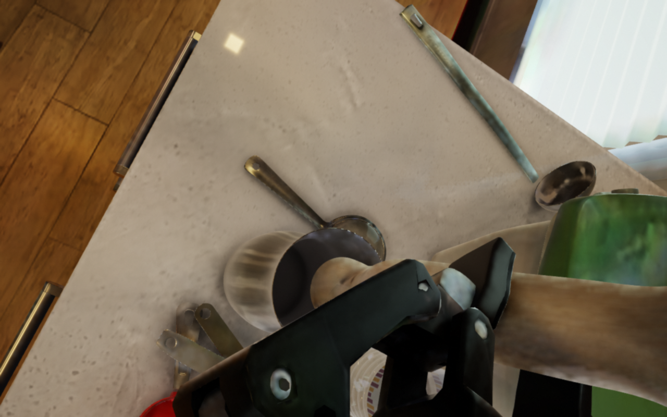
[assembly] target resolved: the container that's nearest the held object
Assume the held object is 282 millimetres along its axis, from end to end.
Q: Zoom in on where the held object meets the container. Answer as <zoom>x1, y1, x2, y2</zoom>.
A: <zoom>210, 150, 440, 380</zoom>
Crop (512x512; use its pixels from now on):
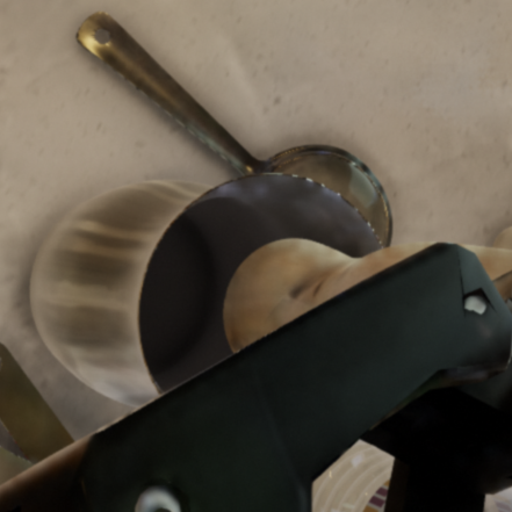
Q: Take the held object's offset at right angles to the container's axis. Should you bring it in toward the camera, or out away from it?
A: In toward the camera
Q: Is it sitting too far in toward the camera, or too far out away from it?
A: Too far out away from it
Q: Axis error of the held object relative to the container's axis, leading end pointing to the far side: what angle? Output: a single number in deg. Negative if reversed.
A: 6
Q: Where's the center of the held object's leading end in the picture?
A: [292, 312]
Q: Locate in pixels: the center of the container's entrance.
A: [272, 311]
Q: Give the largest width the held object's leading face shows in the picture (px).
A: 147 px
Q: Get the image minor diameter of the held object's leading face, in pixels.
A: 137 px
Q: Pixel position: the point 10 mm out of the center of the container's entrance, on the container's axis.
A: [286, 313]
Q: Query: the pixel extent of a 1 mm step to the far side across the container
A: 3.2
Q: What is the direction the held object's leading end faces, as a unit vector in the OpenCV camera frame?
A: [-0.29, 0.09, 0.95]
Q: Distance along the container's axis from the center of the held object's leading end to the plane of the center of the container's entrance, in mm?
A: 3 mm
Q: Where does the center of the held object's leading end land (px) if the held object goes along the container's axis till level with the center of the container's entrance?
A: [288, 311]
